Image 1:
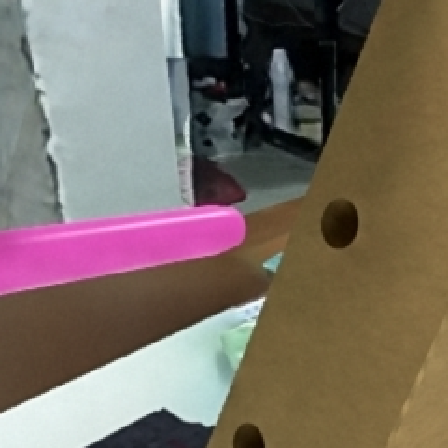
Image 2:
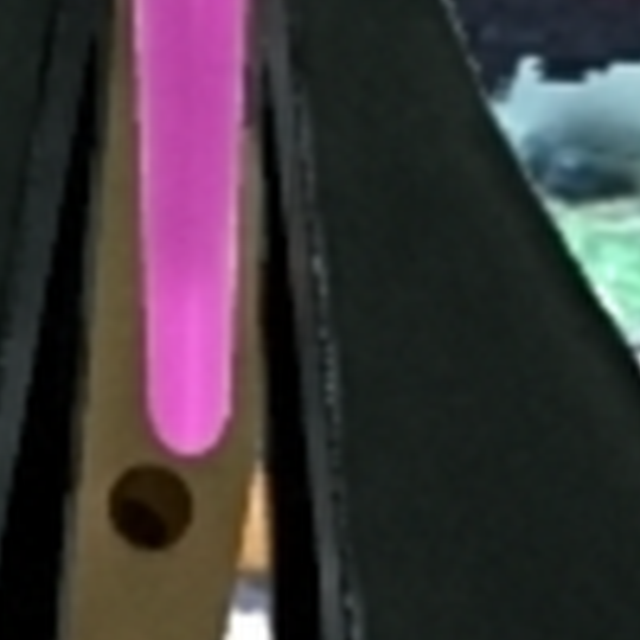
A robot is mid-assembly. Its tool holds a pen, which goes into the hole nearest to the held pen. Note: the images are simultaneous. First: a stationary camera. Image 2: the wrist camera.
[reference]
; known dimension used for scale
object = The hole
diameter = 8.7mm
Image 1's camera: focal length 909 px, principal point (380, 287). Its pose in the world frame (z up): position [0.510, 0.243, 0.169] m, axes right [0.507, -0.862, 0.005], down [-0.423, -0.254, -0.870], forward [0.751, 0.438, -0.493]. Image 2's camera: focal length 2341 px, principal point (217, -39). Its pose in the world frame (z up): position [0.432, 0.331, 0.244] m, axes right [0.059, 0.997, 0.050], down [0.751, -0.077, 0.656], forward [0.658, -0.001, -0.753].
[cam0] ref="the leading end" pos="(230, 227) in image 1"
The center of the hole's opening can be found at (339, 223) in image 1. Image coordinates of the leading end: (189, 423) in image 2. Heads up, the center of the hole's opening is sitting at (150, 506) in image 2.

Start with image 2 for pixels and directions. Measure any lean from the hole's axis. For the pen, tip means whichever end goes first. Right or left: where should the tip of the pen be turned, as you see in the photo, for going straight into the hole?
left
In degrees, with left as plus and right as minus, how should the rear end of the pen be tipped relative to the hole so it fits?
-10°
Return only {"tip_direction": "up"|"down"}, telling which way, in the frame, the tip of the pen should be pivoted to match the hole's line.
{"tip_direction": "up"}
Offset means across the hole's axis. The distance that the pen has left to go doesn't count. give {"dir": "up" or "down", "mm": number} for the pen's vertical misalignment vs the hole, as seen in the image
{"dir": "up", "mm": 2.4}
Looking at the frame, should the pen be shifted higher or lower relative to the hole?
Lower
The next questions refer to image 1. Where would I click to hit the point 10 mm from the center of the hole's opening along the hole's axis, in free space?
(298, 219)
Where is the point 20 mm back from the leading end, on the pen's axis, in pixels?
(129, 242)
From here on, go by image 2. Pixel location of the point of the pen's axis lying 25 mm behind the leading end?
(189, 307)
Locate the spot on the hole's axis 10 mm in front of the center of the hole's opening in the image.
(167, 483)
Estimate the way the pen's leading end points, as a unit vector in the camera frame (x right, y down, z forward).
[-0.01, 0.55, 0.83]
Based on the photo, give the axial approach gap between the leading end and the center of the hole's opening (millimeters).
24.0 mm
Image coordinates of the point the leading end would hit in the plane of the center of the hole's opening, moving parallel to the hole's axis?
(148, 483)
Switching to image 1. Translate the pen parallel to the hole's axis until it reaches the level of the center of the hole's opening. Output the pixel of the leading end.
(337, 237)
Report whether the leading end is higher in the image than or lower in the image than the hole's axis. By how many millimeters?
Lower, 2.4 mm
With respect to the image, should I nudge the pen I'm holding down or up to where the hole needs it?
up
